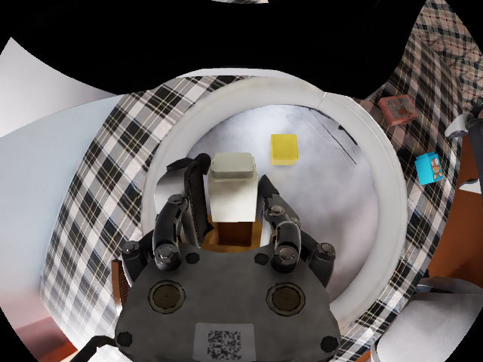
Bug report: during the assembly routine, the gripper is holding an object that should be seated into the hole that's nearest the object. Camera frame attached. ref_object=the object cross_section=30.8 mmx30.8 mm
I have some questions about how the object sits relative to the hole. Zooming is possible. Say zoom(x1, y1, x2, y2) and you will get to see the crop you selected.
zoom(150, 130, 290, 270)
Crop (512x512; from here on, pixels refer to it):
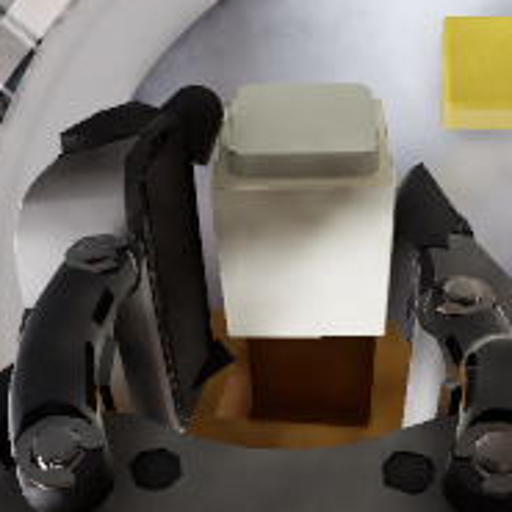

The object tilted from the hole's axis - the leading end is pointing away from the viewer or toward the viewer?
away

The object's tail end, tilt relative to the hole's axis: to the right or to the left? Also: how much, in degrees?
0°

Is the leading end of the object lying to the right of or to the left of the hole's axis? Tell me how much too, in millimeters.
2.1 mm right

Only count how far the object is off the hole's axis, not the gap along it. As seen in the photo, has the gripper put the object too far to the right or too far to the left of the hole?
It has put it too far to the right.

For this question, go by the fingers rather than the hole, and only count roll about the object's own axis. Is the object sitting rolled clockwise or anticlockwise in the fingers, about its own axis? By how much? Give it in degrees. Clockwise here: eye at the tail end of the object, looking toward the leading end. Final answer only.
0°

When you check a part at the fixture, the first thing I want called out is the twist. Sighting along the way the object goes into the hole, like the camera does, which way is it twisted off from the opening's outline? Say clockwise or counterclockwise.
counterclockwise

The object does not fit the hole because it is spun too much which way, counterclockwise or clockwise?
counterclockwise

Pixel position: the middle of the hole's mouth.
(301, 374)

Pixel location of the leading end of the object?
(306, 283)

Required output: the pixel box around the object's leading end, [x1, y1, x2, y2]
[228, 236, 385, 337]

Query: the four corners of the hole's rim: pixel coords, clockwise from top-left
(245, 329), (376, 336), (369, 427), (215, 416)

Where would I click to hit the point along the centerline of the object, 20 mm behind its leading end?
(305, 209)

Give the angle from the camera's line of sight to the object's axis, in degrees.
46

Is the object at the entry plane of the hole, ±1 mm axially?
no

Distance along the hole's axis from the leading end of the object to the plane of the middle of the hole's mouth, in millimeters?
25.5 mm

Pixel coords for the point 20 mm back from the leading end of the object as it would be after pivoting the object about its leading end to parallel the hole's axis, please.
(304, 198)

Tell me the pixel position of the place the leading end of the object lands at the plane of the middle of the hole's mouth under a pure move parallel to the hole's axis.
(310, 375)
